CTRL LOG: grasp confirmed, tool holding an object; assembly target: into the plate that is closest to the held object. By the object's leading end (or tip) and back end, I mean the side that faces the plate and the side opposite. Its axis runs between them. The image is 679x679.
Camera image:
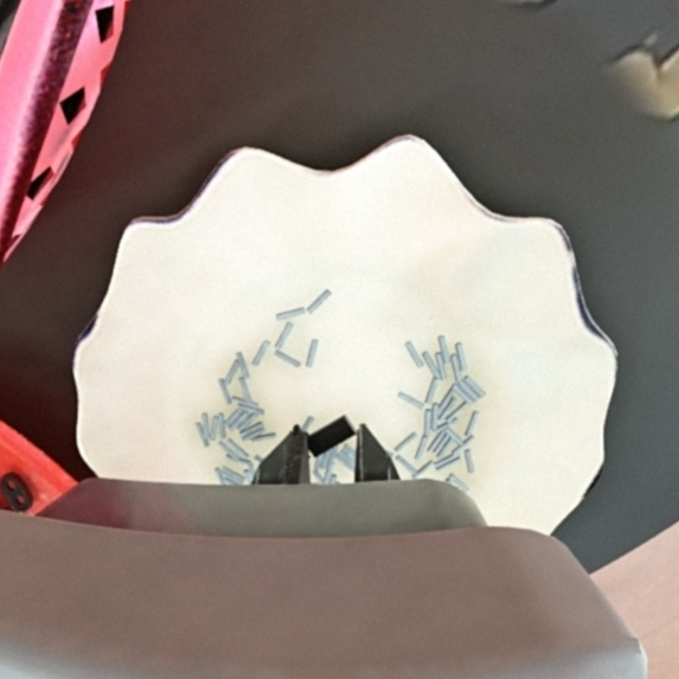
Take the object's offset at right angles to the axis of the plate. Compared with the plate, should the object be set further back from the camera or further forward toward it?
Further back
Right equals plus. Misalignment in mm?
-3 mm
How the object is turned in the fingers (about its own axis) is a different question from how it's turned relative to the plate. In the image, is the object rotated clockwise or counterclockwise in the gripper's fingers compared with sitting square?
counterclockwise
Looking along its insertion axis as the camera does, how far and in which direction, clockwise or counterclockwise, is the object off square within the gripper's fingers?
It's 28.8° counterclockwise off square in the fingers.
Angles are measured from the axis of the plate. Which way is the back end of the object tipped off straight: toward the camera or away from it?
The back end is tipped toward the camera.
